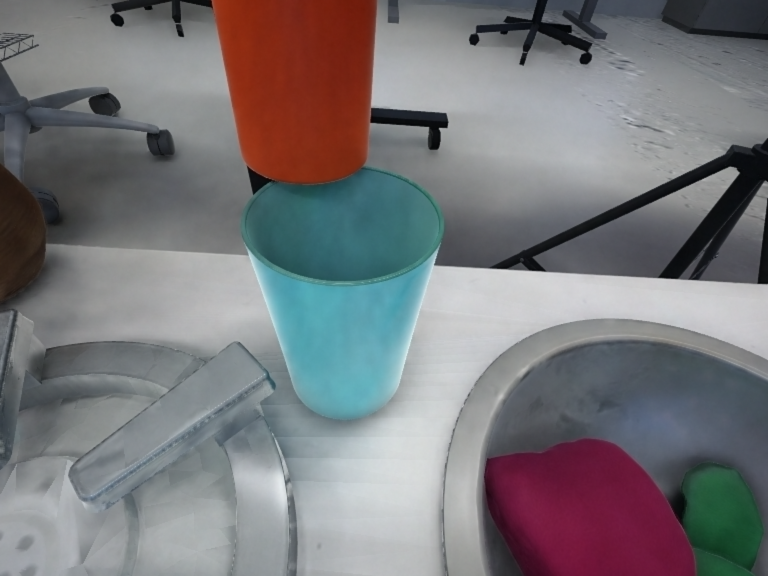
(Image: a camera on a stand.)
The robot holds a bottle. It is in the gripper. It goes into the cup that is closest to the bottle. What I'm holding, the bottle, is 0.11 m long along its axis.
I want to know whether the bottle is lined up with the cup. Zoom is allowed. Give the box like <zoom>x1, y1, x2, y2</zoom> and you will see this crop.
<zoom>170, 0, 570, 400</zoom>
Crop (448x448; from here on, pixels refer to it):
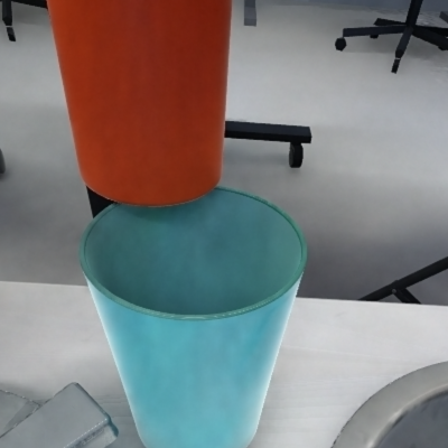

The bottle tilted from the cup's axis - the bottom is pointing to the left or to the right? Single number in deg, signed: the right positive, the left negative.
-1

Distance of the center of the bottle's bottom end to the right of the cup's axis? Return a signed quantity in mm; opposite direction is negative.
-8.7

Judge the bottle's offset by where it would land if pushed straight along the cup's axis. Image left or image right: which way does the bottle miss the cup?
Image left

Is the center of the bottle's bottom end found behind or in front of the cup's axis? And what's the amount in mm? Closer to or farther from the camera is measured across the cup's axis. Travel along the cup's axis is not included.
behind, 25.5 mm
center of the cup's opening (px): [195, 239]
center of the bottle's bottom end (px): [153, 173]
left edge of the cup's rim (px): [84, 242]
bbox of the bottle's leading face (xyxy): [81, 144, 221, 209]
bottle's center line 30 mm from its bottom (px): [143, 28]
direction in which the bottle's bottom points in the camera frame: [-0.08, 0.70, 0.70]
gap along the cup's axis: 1.9 mm
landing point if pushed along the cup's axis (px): [153, 180]
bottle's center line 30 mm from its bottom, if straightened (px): [140, 28]
